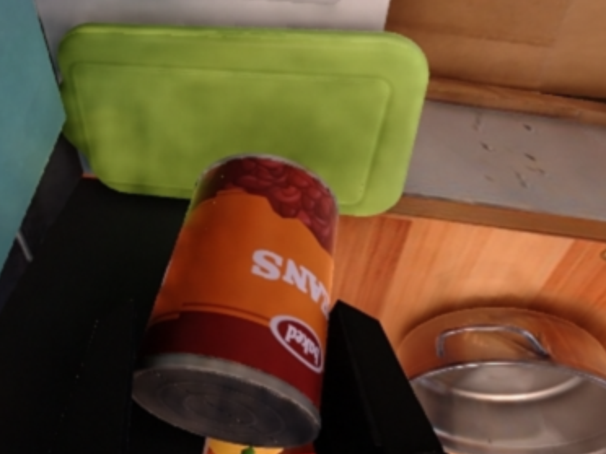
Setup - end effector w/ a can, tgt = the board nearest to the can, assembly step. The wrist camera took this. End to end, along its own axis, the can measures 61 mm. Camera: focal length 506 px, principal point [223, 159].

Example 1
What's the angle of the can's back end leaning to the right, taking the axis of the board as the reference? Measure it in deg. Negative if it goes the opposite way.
-1

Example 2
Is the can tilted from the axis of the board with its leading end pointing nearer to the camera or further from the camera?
nearer

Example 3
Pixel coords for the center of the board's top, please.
[221, 135]

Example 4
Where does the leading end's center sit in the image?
[265, 204]

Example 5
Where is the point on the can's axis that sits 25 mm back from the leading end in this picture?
[249, 273]

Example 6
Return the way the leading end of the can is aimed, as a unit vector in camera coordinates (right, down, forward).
[0.22, -0.70, 0.68]

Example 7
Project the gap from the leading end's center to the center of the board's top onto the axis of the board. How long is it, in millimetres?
28.9 mm

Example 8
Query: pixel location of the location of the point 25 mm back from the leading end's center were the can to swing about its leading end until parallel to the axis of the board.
[252, 270]

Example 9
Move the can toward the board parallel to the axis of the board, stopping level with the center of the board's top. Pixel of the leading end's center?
[276, 144]
